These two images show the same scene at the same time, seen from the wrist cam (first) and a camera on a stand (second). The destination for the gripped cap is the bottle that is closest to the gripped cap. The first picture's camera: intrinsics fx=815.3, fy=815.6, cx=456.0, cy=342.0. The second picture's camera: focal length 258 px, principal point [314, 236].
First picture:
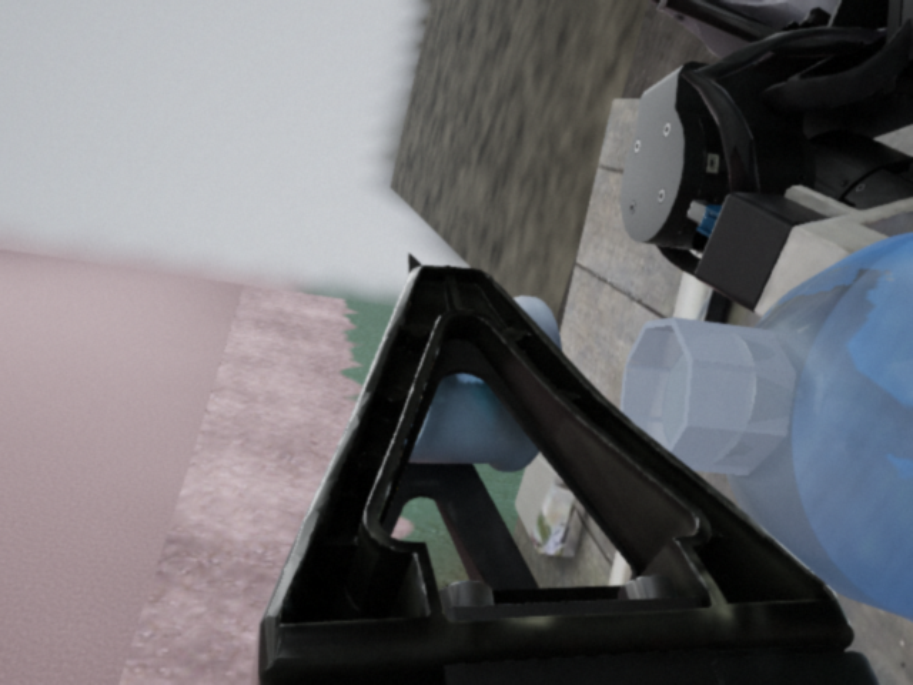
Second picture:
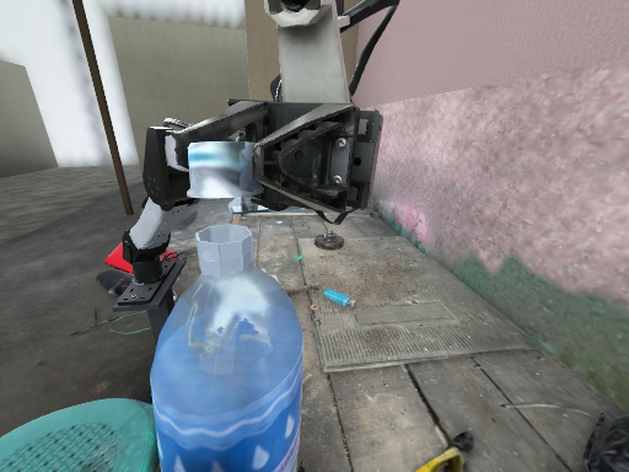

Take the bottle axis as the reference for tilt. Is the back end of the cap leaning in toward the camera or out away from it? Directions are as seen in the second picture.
away

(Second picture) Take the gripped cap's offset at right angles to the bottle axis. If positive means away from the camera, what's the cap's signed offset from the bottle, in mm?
-9.1 mm

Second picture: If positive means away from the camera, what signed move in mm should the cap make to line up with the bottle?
+9.1 mm

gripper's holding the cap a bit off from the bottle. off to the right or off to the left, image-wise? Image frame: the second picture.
to the right

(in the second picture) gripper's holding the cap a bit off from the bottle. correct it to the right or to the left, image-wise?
to the left
